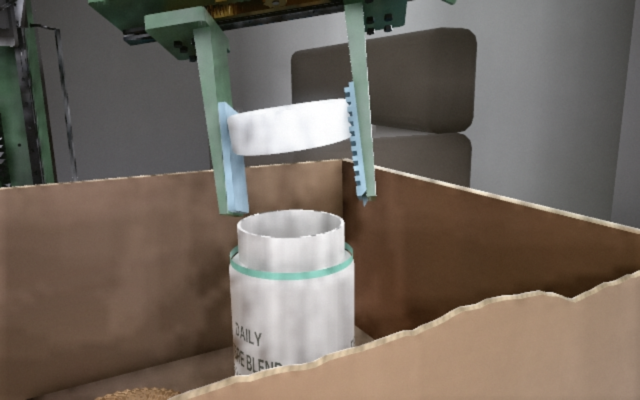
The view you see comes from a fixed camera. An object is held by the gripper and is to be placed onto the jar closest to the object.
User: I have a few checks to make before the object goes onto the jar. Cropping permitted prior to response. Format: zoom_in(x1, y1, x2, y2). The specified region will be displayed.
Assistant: zoom_in(220, 80, 440, 300)
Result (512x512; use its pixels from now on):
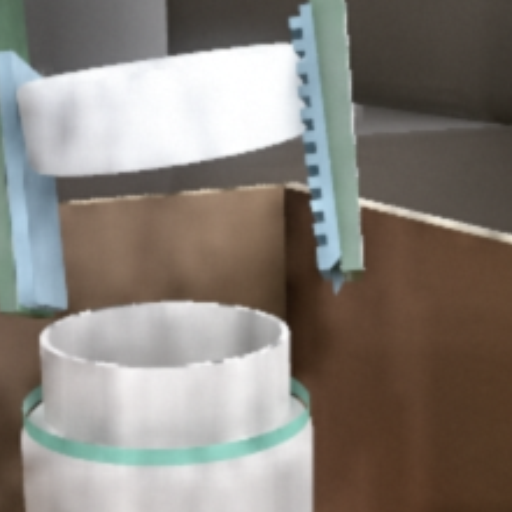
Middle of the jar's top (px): x=165, y=331
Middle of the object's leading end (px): x=170, y=150
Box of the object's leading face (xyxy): [31, 125, 308, 177]
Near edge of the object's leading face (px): x=171, y=167
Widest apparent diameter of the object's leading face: 280 px
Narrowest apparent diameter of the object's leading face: 31 px
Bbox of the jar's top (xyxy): [40, 301, 289, 368]
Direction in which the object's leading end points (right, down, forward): [0.14, 0.97, 0.22]
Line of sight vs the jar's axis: 75°
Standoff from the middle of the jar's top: 29.5 mm
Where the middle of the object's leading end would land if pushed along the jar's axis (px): x=174, y=308
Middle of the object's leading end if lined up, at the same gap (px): x=160, y=161
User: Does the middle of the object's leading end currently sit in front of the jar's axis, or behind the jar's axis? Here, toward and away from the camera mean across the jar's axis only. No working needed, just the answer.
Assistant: Behind
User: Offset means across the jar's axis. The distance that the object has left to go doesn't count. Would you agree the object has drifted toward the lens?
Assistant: No
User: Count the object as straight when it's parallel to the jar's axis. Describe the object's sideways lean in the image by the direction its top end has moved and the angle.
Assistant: Left, 7°
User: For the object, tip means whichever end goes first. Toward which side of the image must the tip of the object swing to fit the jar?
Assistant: Left
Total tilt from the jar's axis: 7°
